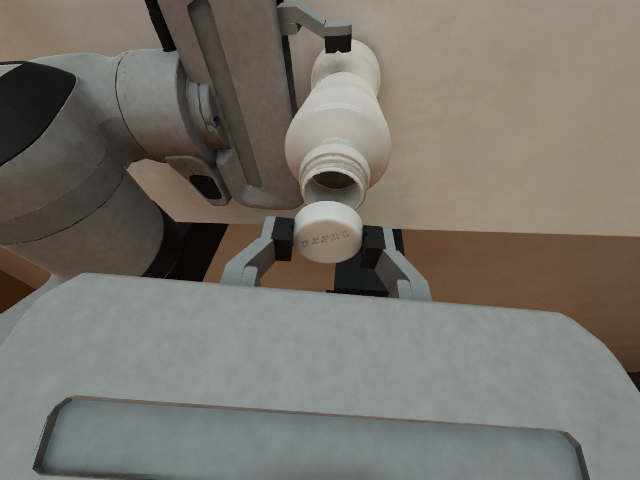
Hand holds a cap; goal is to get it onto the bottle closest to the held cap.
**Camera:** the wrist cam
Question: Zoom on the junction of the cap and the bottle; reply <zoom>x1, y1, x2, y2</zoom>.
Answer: <zoom>260, 140, 410, 290</zoom>
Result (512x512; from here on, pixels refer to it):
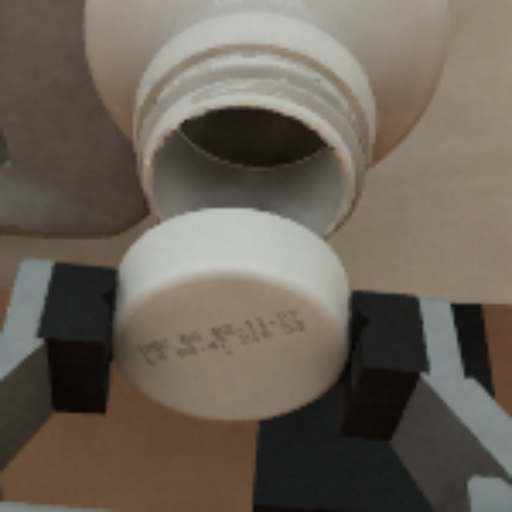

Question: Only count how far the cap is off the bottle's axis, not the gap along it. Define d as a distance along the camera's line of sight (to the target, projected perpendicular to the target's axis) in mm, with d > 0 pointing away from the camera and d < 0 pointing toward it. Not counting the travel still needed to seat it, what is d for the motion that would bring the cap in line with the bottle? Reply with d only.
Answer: -17.8

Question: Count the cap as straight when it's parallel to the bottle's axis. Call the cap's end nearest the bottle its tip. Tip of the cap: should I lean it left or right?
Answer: Right.

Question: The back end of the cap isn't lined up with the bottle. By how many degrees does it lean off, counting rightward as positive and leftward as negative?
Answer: +3°

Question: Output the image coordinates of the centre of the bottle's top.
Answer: [246, 191]

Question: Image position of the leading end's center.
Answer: [231, 296]

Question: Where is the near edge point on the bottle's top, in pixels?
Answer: [257, 99]

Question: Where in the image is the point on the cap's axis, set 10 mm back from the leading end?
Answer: [229, 340]

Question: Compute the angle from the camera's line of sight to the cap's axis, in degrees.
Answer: 46°

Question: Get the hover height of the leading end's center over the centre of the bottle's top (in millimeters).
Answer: 5.9 mm

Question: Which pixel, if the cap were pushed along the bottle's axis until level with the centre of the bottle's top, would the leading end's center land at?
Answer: [234, 271]

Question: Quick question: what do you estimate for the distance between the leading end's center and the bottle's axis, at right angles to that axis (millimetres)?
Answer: 17.8 mm
